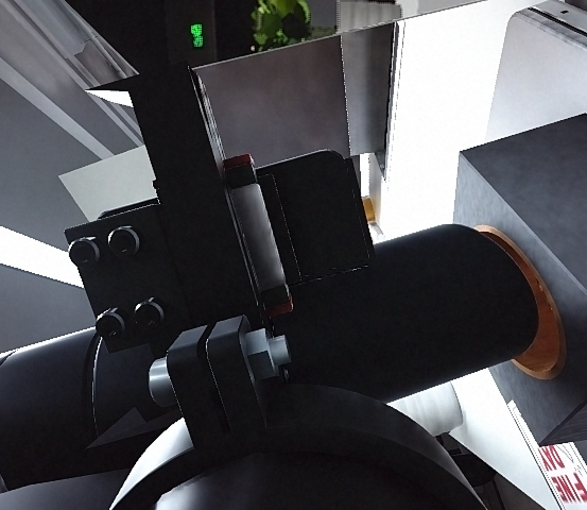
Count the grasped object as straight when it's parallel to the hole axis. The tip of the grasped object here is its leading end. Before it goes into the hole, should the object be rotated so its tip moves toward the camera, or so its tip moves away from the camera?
It should be rotated so its tip moves toward the camera.
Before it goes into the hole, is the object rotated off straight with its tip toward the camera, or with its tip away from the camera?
It's rotated with its tip away from the camera.
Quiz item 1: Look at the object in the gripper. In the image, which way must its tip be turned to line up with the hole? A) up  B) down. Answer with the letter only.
B
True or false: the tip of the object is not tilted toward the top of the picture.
False
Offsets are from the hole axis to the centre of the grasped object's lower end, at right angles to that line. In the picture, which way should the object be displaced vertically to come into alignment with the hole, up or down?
Down
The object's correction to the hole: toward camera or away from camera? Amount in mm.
Away from camera, 5 mm.
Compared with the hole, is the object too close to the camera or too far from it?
Too close
